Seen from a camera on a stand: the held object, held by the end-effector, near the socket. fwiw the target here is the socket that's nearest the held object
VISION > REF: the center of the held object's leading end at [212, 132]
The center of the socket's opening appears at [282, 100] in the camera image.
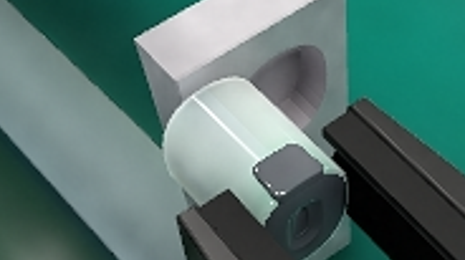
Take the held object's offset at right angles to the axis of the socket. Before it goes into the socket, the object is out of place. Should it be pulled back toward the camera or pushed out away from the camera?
Pushed out
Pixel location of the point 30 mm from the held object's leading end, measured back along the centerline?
[290, 210]
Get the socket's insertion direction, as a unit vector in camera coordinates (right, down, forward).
[-0.59, -0.66, 0.47]
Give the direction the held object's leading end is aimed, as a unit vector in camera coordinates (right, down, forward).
[-0.60, -0.65, 0.47]
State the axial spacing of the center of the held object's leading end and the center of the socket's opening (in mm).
0.3 mm
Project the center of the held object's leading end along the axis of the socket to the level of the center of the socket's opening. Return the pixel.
[211, 131]
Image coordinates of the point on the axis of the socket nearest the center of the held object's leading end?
[283, 101]
